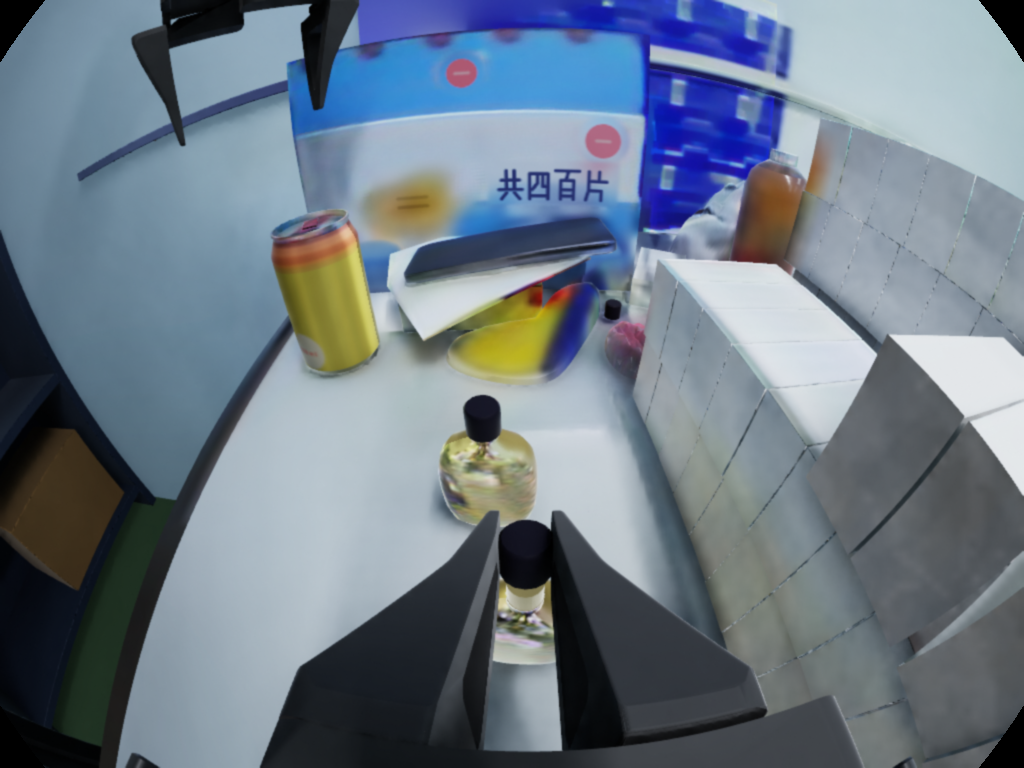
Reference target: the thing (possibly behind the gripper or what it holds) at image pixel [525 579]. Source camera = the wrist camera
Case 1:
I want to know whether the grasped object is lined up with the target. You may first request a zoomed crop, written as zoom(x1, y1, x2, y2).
zoom(470, 540, 570, 640)
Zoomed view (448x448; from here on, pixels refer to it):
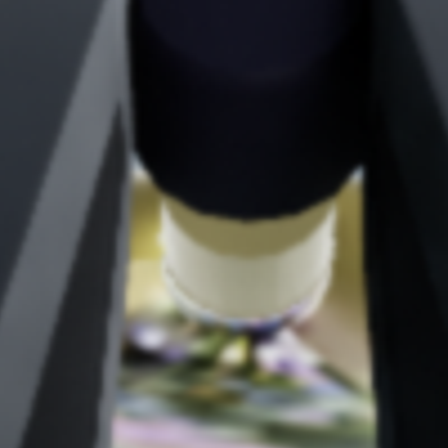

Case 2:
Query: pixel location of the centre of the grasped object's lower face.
[250, 131]

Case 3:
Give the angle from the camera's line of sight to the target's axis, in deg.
23.3°

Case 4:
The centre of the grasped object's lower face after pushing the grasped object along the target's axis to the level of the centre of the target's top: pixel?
[250, 151]

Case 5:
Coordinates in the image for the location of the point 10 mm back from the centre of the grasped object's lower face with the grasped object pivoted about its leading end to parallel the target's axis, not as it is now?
[251, 61]

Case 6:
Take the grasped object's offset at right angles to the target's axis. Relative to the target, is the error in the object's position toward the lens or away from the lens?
Away from the lens

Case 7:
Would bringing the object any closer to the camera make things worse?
No

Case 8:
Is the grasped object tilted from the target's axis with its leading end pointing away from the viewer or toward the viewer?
toward

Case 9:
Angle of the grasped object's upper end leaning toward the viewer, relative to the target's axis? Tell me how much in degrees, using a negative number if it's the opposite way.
-12.9

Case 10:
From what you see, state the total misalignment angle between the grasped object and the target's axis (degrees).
12.9°
